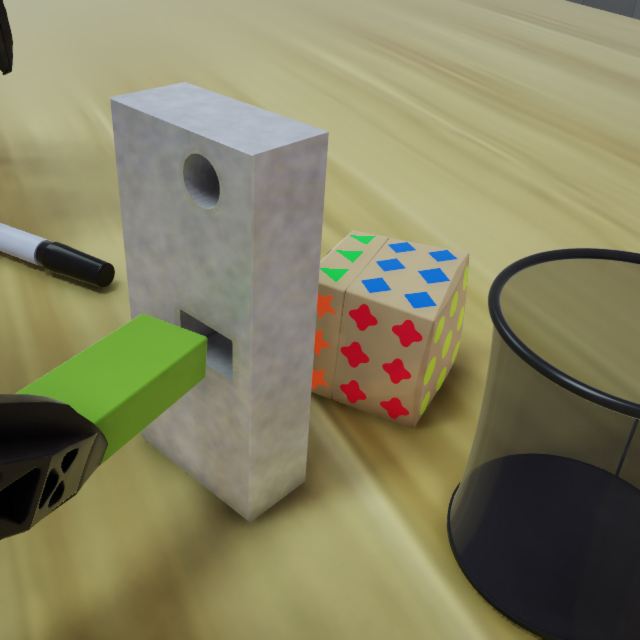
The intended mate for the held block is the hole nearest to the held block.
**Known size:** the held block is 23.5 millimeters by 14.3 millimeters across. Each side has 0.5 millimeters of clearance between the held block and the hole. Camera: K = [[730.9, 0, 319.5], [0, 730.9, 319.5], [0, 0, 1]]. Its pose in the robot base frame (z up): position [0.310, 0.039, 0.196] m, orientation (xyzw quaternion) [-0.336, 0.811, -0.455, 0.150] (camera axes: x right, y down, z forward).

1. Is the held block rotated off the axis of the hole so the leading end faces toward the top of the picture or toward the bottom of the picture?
Up
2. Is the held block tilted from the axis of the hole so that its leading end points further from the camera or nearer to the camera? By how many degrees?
15° further
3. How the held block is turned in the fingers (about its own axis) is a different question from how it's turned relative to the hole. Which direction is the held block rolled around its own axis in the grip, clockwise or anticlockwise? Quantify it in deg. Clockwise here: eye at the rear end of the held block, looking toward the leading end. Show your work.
Across its leading end, its midline runs from (142, 332) to (207, 357)
Square in the fingers, that would run from (142, 333) to (207, 356)
So it's rolled about 1° clockwise
Answer: 1° clockwise
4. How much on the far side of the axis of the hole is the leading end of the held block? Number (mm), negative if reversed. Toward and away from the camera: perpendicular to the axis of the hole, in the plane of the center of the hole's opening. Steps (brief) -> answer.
Leading end at (174, 344), hole at (205, 345)
Gap along the axis ≈ 10.5 mm
Pushed straight in, it lands at (201, 331)
Its miss has a component of 2.3 px nearer to the camera
Scale that way ≈ 1.71 px/mm
Offset = 2.3 / 1.71 = 1.3 mm
Answer: -1.3
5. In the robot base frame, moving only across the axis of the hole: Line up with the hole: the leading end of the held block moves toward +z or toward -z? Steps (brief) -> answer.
Move toward the bottom of the picture ≈ 4.4 mm, along [-0.66, -0.01, -0.75]
Move further from the camera ≈ 1.4 mm, along [0.75, 0.02, -0.66]
z: 4.4 × -0.75 + 1.4 × -0.66 = -4.2 mm
Answer: -z
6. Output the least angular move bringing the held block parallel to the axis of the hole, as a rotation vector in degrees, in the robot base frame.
[-5, 0, -16]
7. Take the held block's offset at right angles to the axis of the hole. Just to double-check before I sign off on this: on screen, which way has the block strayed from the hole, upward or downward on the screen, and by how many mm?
Upward, 4.4 mm
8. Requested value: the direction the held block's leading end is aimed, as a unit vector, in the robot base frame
[0.30, -0.95, -0.08]
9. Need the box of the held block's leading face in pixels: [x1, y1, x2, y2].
[142, 312, 209, 377]
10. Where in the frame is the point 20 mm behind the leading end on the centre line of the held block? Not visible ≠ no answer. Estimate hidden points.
(132, 375)
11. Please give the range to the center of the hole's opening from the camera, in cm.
23.0 cm
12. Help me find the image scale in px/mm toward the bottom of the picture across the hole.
3.2
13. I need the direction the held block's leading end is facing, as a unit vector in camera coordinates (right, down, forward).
[0.42, -0.40, 0.81]
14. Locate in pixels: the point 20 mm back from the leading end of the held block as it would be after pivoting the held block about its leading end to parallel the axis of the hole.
(118, 372)
